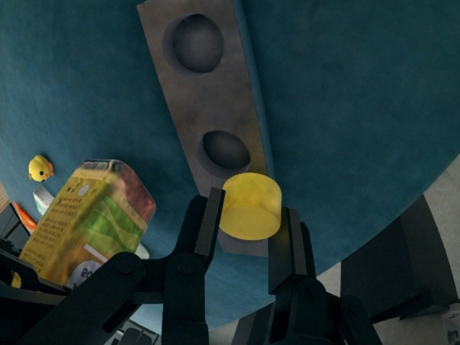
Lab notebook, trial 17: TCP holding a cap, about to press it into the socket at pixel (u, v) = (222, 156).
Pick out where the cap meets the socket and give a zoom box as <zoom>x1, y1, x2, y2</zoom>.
<zoom>150, 60, 360, 270</zoom>
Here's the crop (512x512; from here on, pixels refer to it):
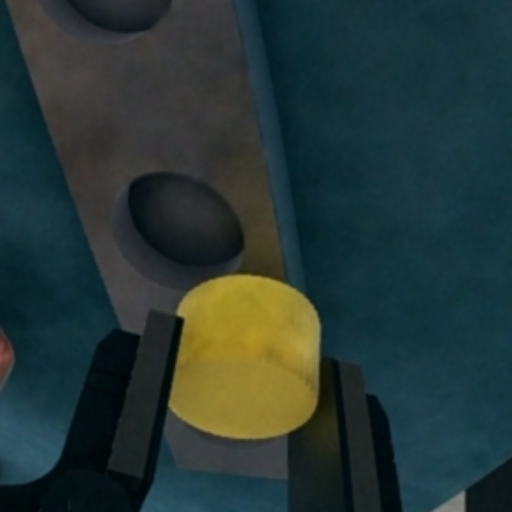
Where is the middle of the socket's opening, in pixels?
[175, 235]
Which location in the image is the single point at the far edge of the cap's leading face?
[223, 362]
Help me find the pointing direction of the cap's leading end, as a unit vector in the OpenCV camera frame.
[0.15, -0.70, 0.70]
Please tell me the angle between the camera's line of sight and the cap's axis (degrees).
50°
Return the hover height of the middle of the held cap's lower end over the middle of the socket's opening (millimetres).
12 mm
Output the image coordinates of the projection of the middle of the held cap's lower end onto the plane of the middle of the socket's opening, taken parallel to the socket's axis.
[260, 290]
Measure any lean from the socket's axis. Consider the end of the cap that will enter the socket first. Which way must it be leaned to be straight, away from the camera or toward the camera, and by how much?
Away from the camera, 5°
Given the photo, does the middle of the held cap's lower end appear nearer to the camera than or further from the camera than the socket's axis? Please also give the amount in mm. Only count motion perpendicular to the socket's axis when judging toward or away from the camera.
further, 4 mm
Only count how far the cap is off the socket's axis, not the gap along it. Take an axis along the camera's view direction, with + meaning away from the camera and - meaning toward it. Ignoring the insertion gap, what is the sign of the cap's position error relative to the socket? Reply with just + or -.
+
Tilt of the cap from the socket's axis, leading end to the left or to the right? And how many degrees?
left, 11°
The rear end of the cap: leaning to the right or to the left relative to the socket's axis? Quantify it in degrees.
right, 11°
